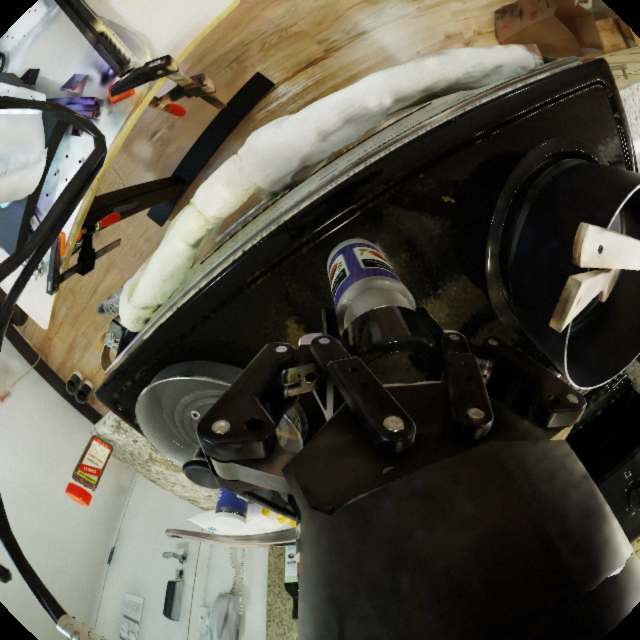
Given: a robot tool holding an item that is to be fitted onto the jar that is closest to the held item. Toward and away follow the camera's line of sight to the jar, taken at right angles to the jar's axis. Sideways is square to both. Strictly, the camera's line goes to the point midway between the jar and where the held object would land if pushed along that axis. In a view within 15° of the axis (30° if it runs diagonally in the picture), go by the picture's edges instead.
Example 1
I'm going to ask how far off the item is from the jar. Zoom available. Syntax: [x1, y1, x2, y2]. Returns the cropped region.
[320, 280, 450, 410]
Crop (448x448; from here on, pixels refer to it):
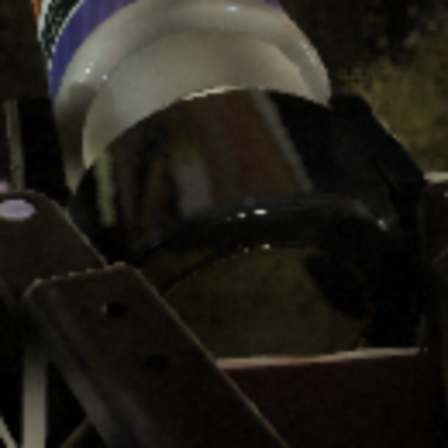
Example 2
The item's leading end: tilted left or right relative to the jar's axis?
right
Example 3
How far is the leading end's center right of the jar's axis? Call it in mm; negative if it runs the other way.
-0.9
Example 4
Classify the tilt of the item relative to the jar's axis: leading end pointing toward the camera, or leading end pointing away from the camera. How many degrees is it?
7° toward
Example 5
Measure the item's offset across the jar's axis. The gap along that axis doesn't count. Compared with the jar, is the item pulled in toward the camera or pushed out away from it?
Pulled in
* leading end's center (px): (224, 216)
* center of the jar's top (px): (224, 198)
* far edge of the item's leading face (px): (261, 309)
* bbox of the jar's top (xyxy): [96, 83, 346, 298]
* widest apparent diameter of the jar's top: 255 px
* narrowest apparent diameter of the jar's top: 203 px
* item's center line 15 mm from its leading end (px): (246, 293)
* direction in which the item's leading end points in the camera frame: [-0.03, -0.62, 0.78]
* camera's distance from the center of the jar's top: 15.2 cm
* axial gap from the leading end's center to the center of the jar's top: 7.5 mm
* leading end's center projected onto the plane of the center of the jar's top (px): (213, 187)
